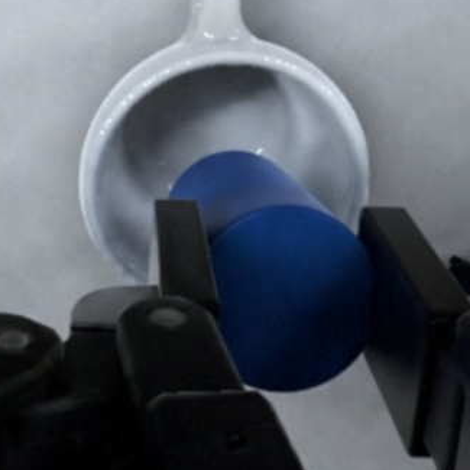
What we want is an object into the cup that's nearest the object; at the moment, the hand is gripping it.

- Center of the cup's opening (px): (227, 191)
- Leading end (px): (233, 219)
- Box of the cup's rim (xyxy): [97, 65, 357, 307]
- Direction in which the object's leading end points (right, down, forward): [-0.03, -0.09, 1.00]
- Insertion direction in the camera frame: [-0.04, -0.30, 0.95]
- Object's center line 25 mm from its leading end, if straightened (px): (252, 273)
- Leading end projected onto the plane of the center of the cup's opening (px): (229, 207)

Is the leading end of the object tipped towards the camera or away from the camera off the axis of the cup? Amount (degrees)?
11.9 degrees away

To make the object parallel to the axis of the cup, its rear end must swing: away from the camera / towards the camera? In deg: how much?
11.9 degrees away

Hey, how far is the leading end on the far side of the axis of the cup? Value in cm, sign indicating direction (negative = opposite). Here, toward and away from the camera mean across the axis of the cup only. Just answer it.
0.37
